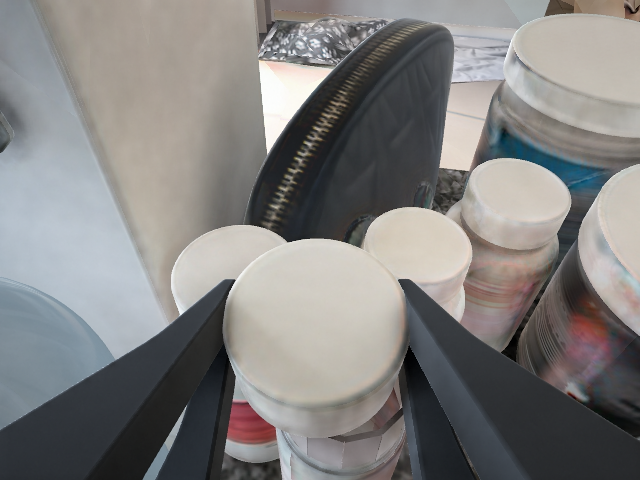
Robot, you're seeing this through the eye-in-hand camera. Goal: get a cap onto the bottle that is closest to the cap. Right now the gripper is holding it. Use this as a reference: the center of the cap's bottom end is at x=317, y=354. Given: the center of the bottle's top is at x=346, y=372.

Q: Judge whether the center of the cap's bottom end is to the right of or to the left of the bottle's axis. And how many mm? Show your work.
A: Leading end at x=317, y=354, bottle at x=346, y=372
Gap along the axis ≈ 4.6 mm
Pushed straight on, it lands at x=316, y=363
Its miss has a component of 29.7 px to the left
Scale that way ≈ 3.99 px/mm
Offset = 29.7 / 3.99 = 7.4 mm
So: Left, 7.4 mm
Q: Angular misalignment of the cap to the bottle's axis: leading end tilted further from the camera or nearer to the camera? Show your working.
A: If it were straight, the cap would be seen about 29° from end-on
It's seen about 23° from end-on
Its top leans 29 - 23 = 6° nearer to the camera, so its leading end points further from the camera
So: Further
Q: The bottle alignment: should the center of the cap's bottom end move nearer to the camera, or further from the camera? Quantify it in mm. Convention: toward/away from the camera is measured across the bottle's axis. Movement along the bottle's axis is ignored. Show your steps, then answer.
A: Leading end at x=317, y=354, bottle at x=346, y=372
Gap along the axis ≈ 4.6 mm
Pushed straight on, it lands at x=316, y=363
Its miss has a component of 7.3 px further from the camera
Scale that way ≈ 3.66 px/mm
Offset = 7.3 / 3.66 = 2.0 mm
So: Nearer, 2.0 mm
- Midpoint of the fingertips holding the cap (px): x=317, y=298
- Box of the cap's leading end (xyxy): [236, 284, 397, 439]
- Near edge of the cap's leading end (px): x=310, y=439
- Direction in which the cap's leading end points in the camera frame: [0.00, 0.59, 0.81]
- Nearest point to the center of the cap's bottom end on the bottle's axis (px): x=347, y=363
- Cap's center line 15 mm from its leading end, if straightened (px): x=317, y=320
